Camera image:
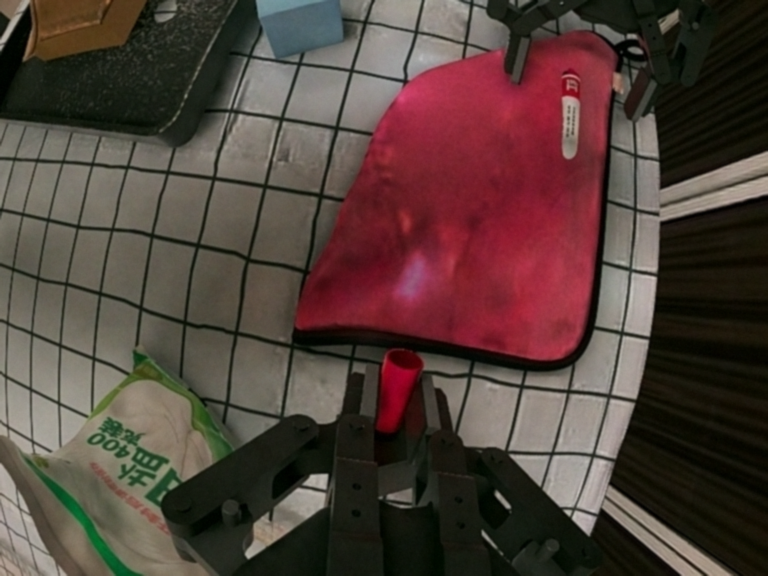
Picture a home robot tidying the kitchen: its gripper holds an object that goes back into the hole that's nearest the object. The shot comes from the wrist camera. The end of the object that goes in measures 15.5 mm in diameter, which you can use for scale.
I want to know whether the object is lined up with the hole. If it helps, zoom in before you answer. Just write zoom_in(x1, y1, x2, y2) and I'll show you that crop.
zoom_in(310, 330, 450, 470)
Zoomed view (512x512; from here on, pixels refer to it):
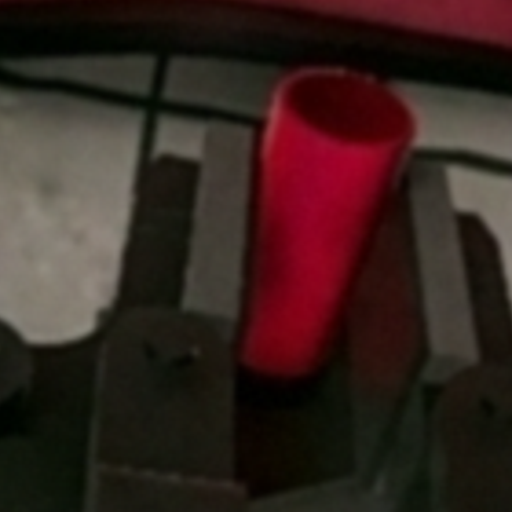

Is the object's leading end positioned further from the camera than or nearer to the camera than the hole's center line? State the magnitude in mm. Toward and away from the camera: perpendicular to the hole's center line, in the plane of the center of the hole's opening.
further, 0.2 mm

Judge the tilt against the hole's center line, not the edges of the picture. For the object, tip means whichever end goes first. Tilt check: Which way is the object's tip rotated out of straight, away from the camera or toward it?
The tip is rotated 5° toward the camera.

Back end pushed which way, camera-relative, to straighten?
Toward the camera.
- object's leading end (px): (273, 342)
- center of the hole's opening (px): (269, 360)
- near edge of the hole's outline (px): (254, 405)
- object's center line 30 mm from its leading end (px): (333, 155)
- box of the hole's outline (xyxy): [206, 314, 332, 409]
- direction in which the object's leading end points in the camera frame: [-0.23, 0.90, 0.36]
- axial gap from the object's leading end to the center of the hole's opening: 3.1 mm
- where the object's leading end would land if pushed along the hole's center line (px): (268, 358)
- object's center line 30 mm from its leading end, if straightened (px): (332, 168)
